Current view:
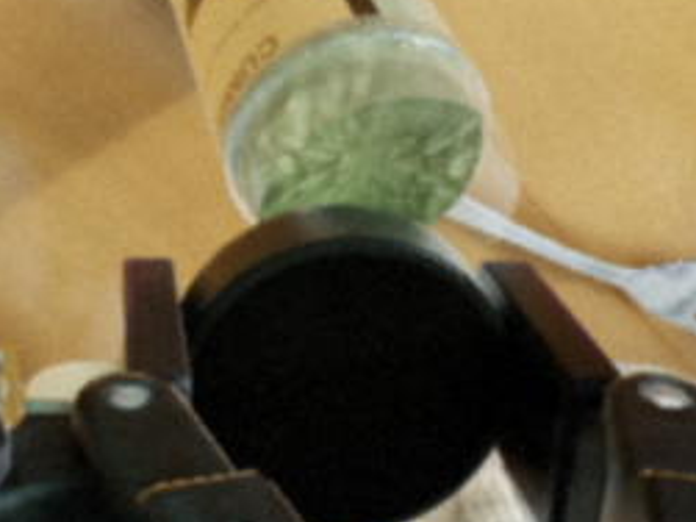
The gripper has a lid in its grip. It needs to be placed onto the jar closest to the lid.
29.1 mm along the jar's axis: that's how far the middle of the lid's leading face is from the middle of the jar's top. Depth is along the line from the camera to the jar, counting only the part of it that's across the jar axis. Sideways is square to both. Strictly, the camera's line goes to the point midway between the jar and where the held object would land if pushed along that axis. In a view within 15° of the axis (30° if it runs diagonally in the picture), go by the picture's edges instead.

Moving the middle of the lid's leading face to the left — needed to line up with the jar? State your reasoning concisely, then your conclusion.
Leading end at (329, 353), jar at (366, 163)
Gap along the axis ≈ 29.1 mm
Pushed straight on, it lands at (283, 223)
Its miss has a component of 99.9 px to the left
Scale that way ≈ 6.42 px/mm
Offset = 99.9 / 6.42 = 15.6 mm
Answer: No

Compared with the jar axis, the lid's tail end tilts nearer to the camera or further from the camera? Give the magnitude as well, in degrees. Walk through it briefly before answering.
Leading end at (329, 353)
10 mm back along its center line: (341, 389)
If it were straight, that would be at (348, 406)
The difference has a component of 15.4 px nearer to the camera
At about 4.94 px/mm, that's 15.4 / 4.94 = 3.1 mm
Its tail end leans asin(3.1 / 10) = 18° that way, so its leading end points further from the camera
Answer: Nearer, 18°

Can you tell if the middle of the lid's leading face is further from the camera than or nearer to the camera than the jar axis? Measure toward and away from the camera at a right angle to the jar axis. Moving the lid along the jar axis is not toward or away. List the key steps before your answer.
Leading end at (329, 353), jar at (366, 163)
Gap along the axis ≈ 29.1 mm
Pushed straight on, it lands at (283, 223)
Its miss has a component of 24.0 px further from the camera
Scale that way ≈ 4.83 px/mm
Offset = 24.0 / 4.83 = 5.0 mm
Answer: Further
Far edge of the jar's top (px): (396, 244)
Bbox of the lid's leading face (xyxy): [169, 203, 490, 489]
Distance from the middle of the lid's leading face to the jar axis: 16.3 mm
